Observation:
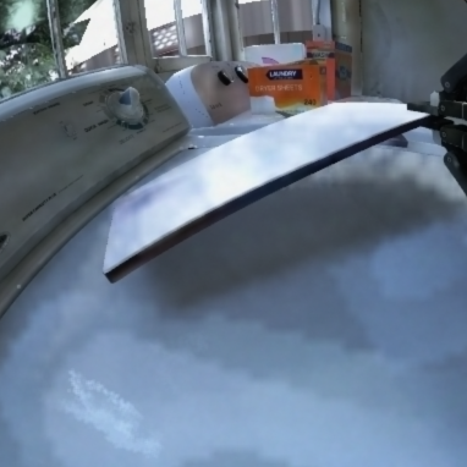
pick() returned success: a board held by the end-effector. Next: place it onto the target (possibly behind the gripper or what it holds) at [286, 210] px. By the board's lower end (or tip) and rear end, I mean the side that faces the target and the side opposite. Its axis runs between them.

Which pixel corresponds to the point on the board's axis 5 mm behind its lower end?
(269, 144)
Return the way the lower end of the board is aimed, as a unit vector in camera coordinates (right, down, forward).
[0.30, 0.73, 0.62]
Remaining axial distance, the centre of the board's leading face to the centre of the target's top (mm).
37.6 mm
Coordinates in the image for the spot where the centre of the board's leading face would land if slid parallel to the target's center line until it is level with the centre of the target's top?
(275, 191)
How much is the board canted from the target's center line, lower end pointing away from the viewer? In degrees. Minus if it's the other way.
-1.3
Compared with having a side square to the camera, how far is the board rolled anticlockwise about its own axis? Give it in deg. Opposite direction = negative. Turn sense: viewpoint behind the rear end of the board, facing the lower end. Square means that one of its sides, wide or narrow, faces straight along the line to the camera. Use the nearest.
23.7
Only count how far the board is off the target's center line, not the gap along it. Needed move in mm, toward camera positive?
35.3 mm
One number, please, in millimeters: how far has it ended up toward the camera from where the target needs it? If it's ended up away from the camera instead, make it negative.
-35.3 mm
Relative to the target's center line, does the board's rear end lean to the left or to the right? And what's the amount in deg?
12.9 deg left
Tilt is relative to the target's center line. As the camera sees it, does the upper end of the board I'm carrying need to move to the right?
Yes
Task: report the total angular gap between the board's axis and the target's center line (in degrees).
13.0
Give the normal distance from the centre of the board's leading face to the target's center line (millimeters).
36.2
